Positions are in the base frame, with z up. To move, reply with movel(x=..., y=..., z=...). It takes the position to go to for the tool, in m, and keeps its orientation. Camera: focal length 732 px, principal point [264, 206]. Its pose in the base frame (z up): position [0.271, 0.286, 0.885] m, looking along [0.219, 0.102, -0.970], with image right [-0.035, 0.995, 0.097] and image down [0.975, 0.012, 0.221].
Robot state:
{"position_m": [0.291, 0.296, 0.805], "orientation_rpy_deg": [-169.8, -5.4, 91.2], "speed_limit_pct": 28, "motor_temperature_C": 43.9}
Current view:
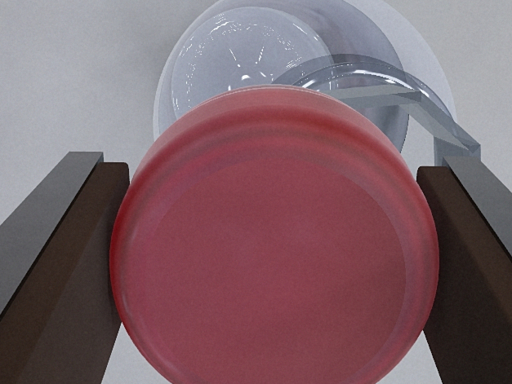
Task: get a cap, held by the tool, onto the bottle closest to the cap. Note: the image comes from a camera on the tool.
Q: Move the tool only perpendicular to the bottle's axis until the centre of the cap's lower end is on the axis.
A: movel(x=0.289, y=0.311, z=0.805)

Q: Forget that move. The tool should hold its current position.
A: movel(x=0.291, y=0.296, z=0.805)

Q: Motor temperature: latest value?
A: 43.9 C
